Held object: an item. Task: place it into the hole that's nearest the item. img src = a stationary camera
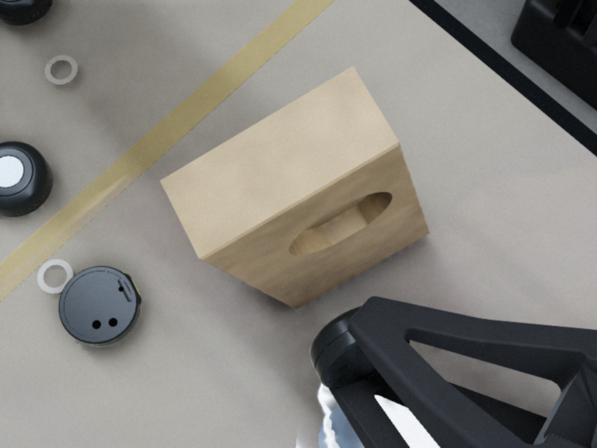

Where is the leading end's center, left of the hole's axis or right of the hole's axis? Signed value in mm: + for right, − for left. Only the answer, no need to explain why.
-13.1

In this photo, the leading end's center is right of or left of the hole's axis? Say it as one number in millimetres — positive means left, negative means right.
13.1

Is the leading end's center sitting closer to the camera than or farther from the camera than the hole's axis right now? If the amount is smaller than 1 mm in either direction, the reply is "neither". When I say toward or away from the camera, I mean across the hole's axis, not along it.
farther

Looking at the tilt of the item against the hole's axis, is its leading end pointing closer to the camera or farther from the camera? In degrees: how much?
16 degrees farther

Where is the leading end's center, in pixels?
x=347, y=326

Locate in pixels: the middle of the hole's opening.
x=341, y=224

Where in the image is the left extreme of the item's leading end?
x=311, y=347

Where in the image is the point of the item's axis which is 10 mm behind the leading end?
x=363, y=353

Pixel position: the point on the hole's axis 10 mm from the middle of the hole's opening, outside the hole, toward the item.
x=357, y=253

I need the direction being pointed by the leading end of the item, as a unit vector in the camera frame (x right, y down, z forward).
[-0.42, -0.73, 0.53]

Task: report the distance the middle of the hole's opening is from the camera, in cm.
25.9 cm

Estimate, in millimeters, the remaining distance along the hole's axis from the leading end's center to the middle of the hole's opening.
25.8 mm

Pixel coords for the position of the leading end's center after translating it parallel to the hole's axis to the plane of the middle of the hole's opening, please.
x=308, y=254
